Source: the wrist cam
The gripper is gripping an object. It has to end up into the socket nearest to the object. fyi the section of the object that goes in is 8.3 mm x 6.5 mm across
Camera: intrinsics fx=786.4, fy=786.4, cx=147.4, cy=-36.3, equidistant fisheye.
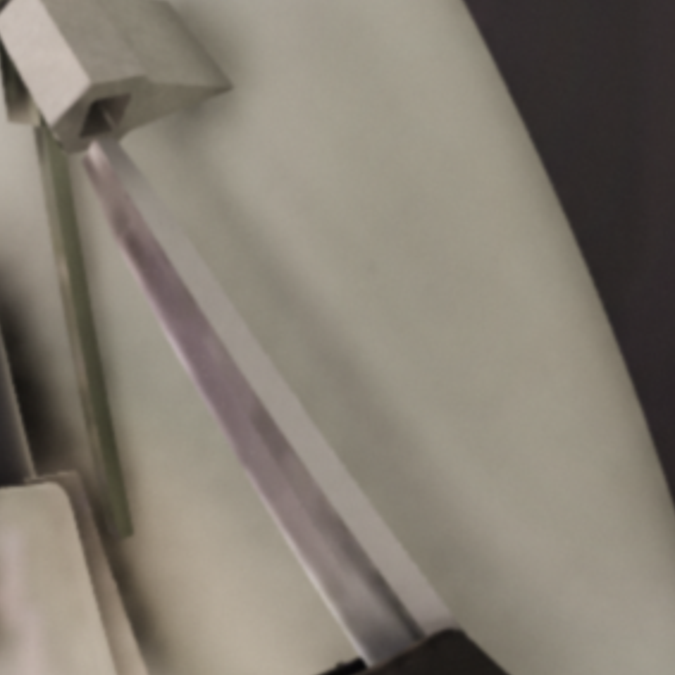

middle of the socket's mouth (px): [105, 116]
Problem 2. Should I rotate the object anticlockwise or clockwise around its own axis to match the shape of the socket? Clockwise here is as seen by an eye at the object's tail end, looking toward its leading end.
anticlockwise
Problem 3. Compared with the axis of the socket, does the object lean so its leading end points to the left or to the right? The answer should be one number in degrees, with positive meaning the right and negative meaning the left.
1
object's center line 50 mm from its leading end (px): [254, 409]
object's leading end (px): [98, 150]
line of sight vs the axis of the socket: 58 deg
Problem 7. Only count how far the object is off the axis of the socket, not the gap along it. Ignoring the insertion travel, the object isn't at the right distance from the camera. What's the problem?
It's too far from the camera.
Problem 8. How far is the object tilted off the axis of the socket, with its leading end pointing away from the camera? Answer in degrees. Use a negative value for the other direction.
1
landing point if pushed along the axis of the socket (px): [96, 146]
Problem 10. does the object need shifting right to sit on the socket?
yes
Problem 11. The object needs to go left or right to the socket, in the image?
Right
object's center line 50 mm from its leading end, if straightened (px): [261, 406]
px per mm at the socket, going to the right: 6.2
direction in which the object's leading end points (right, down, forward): [-0.46, -0.61, 0.64]
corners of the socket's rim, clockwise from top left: [92, 100], [132, 92], [117, 130], [78, 138]
